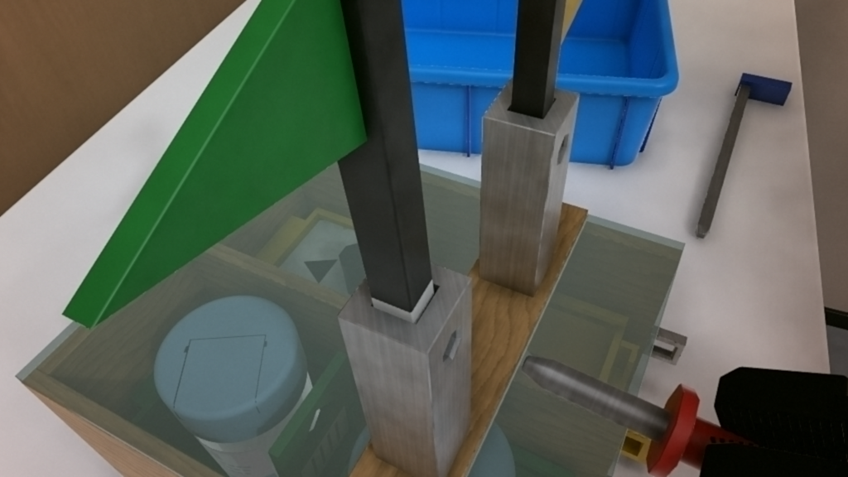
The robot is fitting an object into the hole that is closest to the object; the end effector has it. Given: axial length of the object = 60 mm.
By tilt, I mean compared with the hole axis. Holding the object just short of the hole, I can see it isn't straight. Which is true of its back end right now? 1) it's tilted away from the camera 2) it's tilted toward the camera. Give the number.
1
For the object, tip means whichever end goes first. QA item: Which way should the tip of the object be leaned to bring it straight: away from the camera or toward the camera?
The tip should be leaned 4° away from the camera.
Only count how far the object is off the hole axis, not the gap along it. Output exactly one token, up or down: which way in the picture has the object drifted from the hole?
up
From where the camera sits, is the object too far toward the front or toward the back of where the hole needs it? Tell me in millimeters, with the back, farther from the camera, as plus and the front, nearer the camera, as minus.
-4 mm
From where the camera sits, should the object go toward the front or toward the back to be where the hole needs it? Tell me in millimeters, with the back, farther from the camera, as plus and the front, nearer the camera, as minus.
+4 mm
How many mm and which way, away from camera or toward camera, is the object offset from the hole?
4 mm toward the camera.
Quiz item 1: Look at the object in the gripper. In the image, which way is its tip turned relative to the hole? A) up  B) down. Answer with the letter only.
A
